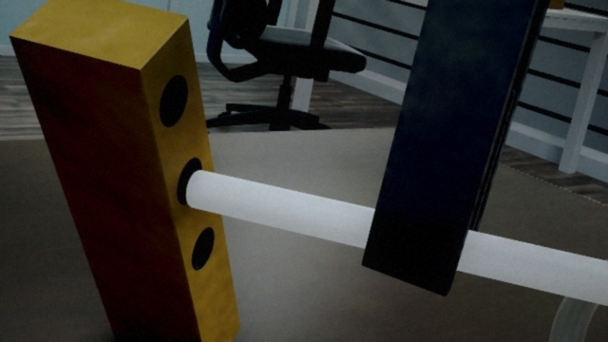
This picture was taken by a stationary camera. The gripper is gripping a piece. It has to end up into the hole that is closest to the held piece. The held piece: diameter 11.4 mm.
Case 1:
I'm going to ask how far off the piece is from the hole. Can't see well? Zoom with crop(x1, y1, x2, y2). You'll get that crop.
crop(150, 110, 330, 290)
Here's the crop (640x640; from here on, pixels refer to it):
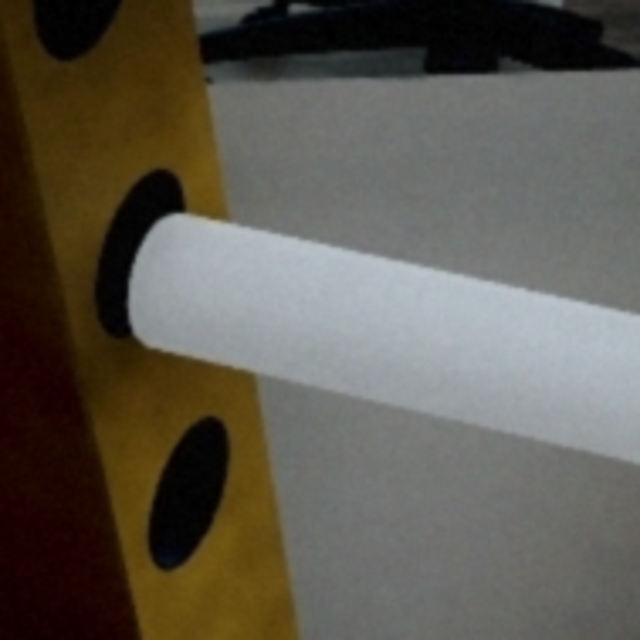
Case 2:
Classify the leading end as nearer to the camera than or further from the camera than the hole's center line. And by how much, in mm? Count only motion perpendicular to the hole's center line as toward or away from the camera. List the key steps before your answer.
Leading end at x=157, y=278, hole at x=141, y=253
Gap along the axis ≈ 1.9 mm
Pushed straight in, it lands at x=138, y=272
Its miss has a component of 2.4 px further from the camera
Scale that way ≈ 5.31 px/mm
Offset = 2.4 / 5.31 = 0.5 mm
Answer: 0.5 mm further
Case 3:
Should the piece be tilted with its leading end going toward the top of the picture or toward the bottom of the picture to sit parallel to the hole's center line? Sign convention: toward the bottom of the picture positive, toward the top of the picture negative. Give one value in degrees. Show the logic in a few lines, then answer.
Leading end at x=157, y=278
30 mm back along its center line: x=488, y=354
If it were straight, that would be at x=484, y=378
The difference has a component of 24.0 px toward the top of the picture
At about 12.57 px/mm, that's 24.0 / 12.57 = 1.9 mm
Its back end leans asin(1.9 / 30) = 4° that way, so its leading end points toward the bottom of the picture
Answer: -4
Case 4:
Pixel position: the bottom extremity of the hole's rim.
x=117, y=329
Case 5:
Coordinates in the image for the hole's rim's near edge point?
x=107, y=242
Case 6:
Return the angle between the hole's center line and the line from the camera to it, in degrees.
64
